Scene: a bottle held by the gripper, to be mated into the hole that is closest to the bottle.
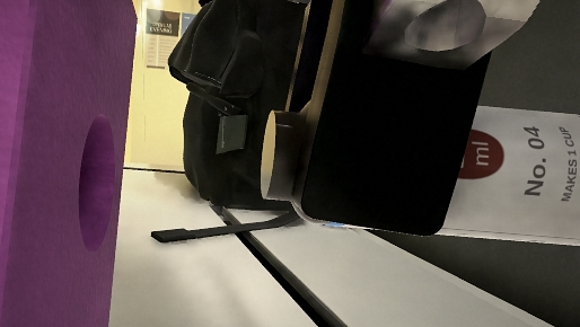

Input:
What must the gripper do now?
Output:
Move the bottle 8.2 mm down in the image and 11.6 mm away from the camera. Then push it straight in.
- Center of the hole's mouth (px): [99, 183]
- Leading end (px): [267, 155]
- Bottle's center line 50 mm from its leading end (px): [534, 177]
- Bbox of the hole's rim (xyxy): [78, 114, 114, 252]
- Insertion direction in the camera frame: [-1.00, -0.08, -0.04]
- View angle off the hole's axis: 76 deg
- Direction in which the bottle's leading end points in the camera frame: [-1.00, -0.08, -0.03]
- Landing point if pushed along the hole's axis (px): [85, 140]
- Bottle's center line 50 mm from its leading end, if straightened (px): [532, 176]
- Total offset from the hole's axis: 14.2 mm
